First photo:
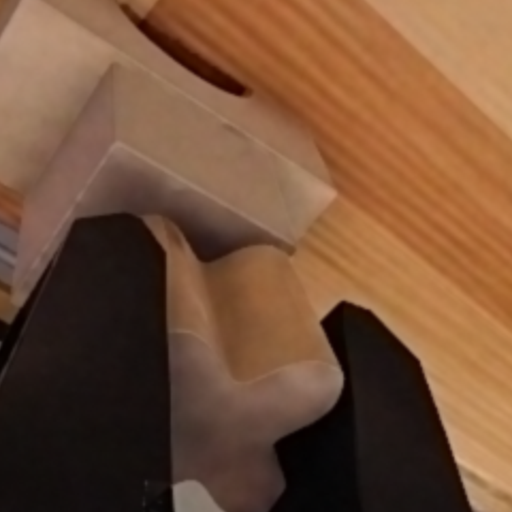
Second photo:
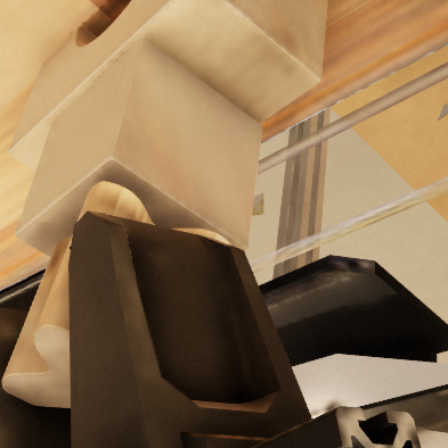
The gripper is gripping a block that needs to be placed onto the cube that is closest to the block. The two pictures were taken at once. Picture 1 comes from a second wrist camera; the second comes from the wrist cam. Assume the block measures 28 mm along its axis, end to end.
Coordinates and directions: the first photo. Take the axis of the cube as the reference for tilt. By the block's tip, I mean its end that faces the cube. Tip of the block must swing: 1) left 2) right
2
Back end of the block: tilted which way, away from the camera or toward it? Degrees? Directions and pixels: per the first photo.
Toward the camera, 3°
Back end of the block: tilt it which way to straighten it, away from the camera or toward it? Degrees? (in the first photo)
Away from the camera, 3°
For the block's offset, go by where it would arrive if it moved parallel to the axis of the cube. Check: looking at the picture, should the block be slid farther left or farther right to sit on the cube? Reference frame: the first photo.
Farther left
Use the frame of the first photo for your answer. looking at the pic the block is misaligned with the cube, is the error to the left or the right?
to the right
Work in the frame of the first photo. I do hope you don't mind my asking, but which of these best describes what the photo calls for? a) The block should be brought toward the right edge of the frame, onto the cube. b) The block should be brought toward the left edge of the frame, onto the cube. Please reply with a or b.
b
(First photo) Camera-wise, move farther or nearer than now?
Nearer
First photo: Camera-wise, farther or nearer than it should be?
Farther
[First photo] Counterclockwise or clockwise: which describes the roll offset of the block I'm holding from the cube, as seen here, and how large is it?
Counterclockwise, 14°.
